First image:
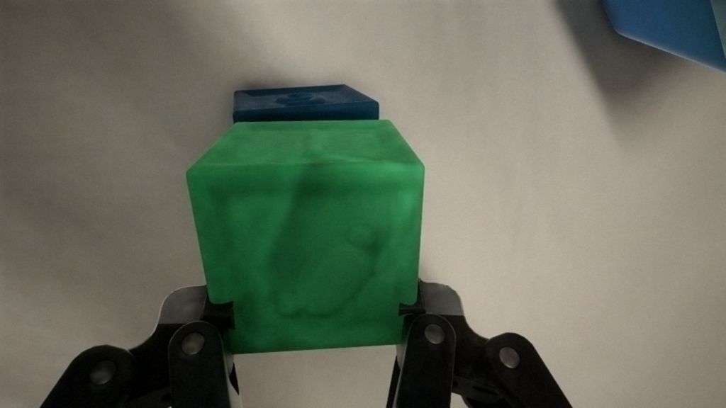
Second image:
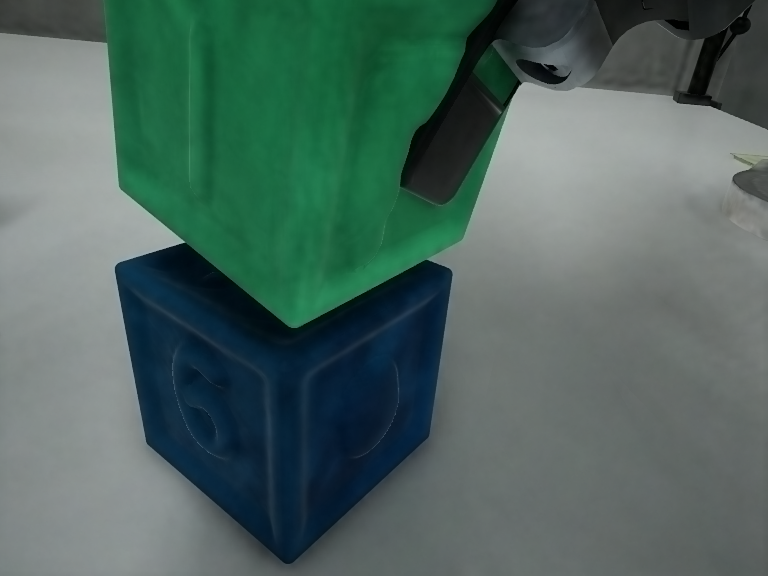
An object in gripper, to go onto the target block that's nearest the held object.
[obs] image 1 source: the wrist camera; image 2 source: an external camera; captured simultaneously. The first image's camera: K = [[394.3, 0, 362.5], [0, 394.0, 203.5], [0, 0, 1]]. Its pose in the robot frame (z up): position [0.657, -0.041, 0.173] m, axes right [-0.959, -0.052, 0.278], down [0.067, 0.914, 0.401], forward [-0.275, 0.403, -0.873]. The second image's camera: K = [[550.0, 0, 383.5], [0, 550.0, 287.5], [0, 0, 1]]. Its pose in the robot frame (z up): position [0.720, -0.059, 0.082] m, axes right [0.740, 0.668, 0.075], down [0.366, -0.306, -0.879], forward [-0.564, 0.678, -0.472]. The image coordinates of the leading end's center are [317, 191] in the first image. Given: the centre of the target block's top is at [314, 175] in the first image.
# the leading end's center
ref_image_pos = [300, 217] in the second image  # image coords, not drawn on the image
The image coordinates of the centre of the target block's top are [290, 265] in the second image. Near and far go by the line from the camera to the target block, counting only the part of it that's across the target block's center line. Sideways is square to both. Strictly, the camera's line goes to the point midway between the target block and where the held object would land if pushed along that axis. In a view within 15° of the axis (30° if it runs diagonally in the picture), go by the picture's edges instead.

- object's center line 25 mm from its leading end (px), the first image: [315, 220]
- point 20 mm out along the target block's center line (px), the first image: [323, 195]
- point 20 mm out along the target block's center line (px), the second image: [290, 179]
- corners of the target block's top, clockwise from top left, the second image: [110, 262], [294, 205], [456, 267], [284, 367]
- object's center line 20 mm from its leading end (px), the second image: [313, 132]
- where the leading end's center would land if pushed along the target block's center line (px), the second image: [300, 262]
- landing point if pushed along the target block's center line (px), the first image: [312, 181]
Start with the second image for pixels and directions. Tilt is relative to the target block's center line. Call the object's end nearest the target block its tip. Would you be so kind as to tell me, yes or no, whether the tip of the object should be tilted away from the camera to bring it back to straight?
No
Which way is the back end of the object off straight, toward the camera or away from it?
Toward the camera, by 9°.
